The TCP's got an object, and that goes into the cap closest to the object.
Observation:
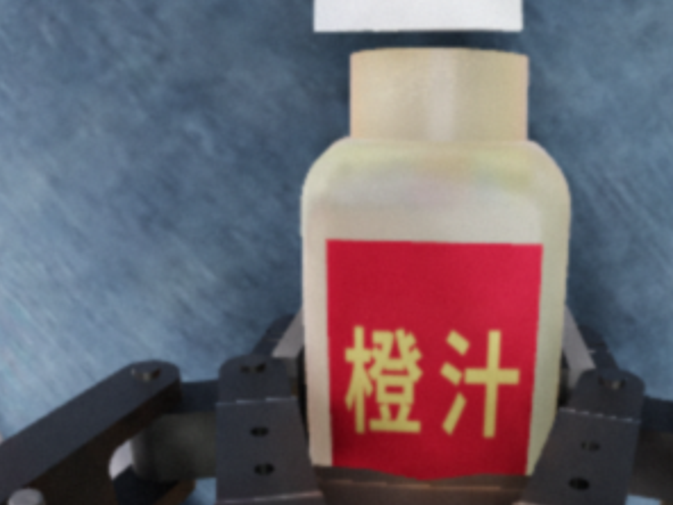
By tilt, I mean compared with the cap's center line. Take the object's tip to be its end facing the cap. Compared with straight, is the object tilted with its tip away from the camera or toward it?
It's tilted with its tip away from the camera.

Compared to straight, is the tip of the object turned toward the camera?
No

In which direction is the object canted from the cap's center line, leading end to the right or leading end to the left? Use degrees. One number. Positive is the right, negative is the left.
1
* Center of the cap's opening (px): (418, 29)
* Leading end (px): (439, 56)
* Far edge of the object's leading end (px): (438, 63)
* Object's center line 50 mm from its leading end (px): (435, 302)
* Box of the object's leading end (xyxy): [350, 47, 528, 63]
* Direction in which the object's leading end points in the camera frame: [0.01, -0.98, -0.18]
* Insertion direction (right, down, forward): [-0.01, -0.95, -0.30]
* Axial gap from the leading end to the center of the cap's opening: 5.4 mm
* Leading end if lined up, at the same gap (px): (418, 57)
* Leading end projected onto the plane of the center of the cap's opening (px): (439, 29)
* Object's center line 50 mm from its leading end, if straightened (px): (439, 292)
